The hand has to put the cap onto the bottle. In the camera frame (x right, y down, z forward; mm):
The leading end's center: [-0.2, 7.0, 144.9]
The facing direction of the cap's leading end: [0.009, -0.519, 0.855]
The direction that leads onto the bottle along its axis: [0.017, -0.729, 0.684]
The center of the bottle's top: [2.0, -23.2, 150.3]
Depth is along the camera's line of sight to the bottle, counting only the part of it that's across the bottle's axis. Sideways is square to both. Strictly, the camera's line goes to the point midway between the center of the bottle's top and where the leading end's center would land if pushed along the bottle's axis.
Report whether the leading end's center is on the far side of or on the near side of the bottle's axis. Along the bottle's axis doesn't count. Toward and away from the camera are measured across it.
far side
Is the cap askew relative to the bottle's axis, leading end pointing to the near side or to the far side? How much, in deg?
far side, 16°
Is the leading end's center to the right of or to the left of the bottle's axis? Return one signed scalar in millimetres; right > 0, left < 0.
-1.7
